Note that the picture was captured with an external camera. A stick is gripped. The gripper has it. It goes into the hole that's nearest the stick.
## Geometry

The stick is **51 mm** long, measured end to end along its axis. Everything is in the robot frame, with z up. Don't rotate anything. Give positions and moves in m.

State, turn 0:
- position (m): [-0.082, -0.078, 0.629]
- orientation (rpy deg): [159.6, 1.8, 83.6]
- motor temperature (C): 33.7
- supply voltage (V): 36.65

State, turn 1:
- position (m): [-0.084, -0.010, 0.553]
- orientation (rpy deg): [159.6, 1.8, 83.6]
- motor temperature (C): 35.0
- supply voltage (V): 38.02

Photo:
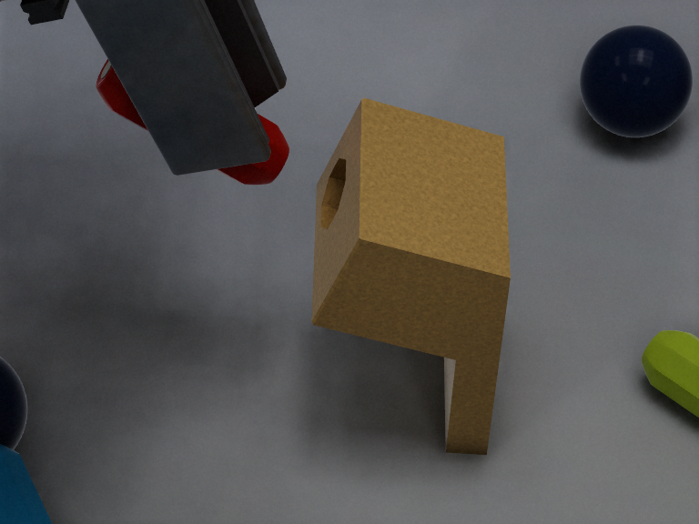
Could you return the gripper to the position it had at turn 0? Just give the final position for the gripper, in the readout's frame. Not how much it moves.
[-0.082, -0.078, 0.629]
